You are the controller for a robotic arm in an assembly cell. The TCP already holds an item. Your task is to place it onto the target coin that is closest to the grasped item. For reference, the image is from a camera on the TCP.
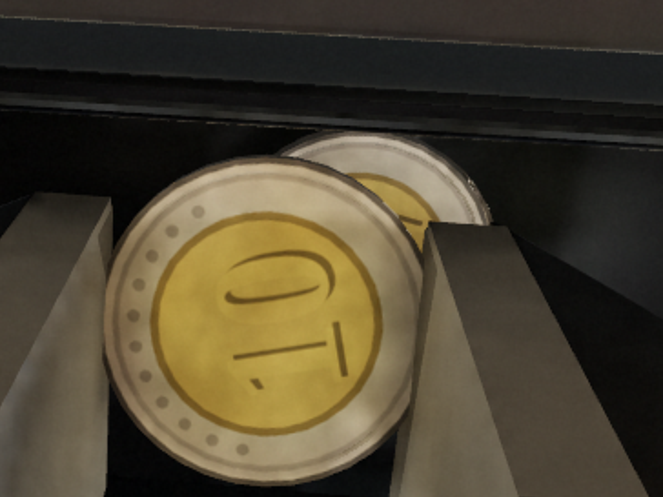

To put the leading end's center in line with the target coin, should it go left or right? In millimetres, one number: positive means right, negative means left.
8.2
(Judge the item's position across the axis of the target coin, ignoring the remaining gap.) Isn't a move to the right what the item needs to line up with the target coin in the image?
Yes
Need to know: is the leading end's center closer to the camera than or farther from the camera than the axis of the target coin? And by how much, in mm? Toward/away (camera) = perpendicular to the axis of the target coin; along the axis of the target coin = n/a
closer, 4.3 mm
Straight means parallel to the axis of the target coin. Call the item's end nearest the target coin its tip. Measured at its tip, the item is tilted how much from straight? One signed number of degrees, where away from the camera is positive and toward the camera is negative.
+10.5°
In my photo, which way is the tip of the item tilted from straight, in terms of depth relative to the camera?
Away from the camera
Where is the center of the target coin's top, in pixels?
(355,259)
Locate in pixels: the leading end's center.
(265,320)
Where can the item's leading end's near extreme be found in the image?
(259,154)
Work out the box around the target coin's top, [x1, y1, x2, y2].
[224, 132, 490, 375]
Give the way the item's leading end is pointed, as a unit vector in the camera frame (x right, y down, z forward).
[0.07, -0.18, 0.98]
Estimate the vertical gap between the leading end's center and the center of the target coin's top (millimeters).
22.5 mm
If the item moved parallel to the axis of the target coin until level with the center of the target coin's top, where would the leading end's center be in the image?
(273,222)
